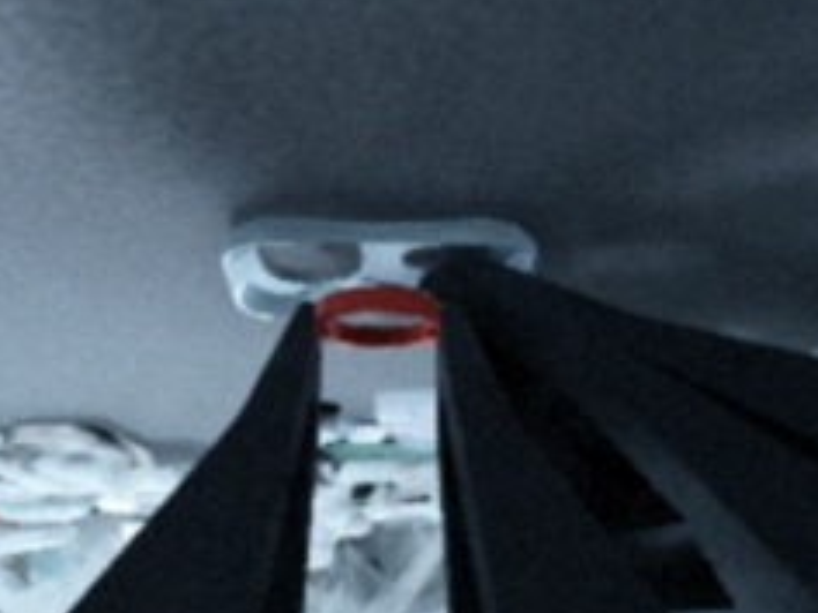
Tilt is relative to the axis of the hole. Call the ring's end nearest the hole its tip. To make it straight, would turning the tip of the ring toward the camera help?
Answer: No
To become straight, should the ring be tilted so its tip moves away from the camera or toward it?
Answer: It should be tilted so its tip moves away from the camera.
